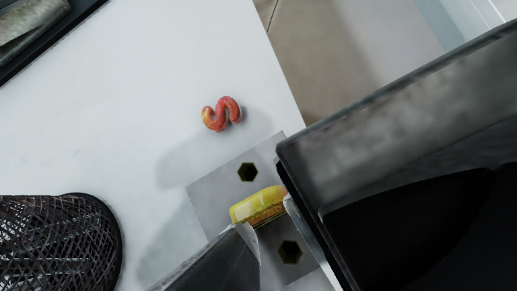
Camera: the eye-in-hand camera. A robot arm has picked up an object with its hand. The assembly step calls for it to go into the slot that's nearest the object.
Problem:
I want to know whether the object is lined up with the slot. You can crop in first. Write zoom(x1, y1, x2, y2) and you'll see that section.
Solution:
zoom(210, 150, 350, 290)
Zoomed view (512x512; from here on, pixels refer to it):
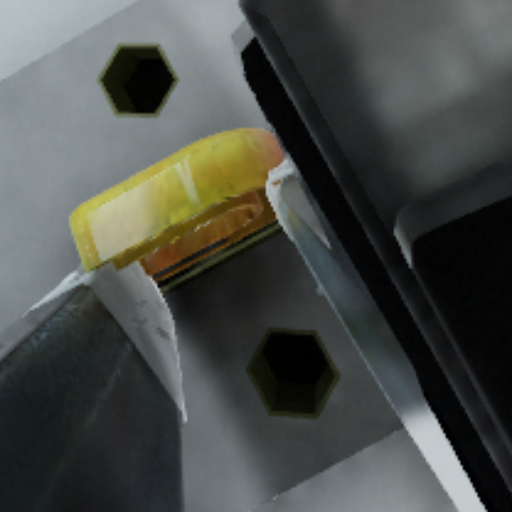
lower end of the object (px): (221, 217)
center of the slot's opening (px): (210, 218)
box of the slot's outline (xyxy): [102, 130, 324, 307]
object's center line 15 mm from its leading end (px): (181, 199)
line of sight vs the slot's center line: 9°
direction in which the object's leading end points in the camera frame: [0.34, 0.38, 0.86]
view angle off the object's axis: 19°

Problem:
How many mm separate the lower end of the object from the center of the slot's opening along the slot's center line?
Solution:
Unclear when looking along the axis: about 0 to 6 mm. A side view would help.
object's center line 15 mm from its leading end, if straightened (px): (203, 227)
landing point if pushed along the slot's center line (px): (223, 216)

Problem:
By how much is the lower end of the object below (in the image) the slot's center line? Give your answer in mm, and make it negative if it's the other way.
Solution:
-0.3

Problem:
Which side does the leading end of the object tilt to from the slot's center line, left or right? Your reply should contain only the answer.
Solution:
right

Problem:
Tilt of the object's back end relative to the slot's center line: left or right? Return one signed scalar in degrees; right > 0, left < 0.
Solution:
-10

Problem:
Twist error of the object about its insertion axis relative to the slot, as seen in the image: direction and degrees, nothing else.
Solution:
clockwise 2°

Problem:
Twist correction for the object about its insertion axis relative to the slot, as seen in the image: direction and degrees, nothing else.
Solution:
counterclockwise 2°

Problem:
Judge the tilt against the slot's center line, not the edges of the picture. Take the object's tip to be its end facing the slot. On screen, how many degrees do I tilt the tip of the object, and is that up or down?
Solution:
11°, up

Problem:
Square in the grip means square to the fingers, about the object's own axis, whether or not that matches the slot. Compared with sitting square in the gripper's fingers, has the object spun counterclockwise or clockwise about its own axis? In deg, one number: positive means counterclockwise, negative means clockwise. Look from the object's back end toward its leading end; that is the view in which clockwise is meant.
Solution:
0
